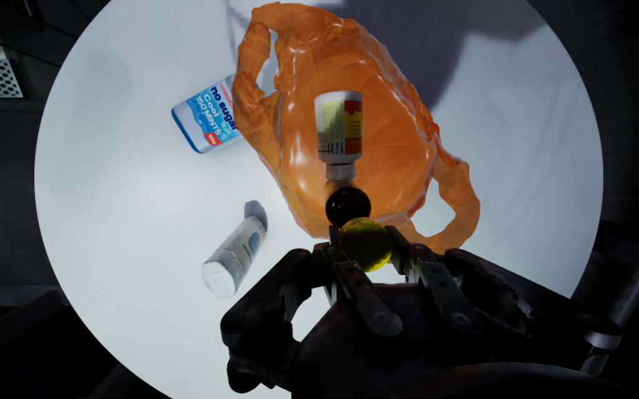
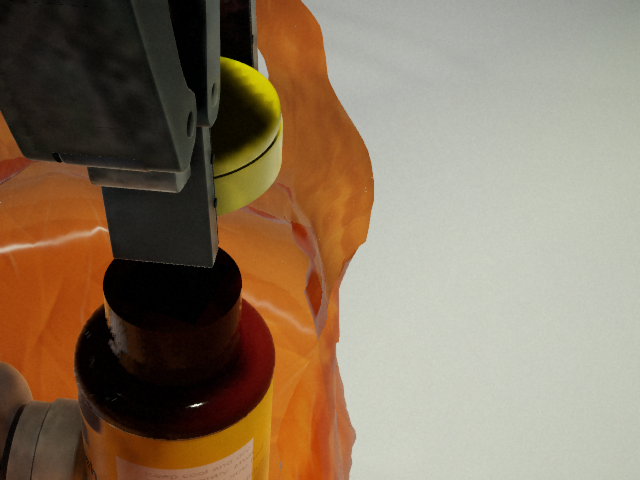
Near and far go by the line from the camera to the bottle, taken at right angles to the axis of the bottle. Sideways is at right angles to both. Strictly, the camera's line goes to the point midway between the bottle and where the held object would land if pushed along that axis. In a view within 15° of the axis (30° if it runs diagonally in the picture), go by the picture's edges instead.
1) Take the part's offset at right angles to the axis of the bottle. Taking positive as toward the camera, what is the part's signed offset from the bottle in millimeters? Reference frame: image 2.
-1.4 mm
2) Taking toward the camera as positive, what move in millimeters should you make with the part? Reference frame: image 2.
1.4 mm
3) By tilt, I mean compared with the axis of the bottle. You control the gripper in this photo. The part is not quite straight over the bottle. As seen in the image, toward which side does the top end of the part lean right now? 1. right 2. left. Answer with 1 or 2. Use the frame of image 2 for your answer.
2
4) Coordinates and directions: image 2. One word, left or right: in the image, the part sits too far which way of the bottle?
right
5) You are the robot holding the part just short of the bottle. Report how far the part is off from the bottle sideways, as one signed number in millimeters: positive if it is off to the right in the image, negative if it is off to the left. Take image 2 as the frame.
+4.6 mm
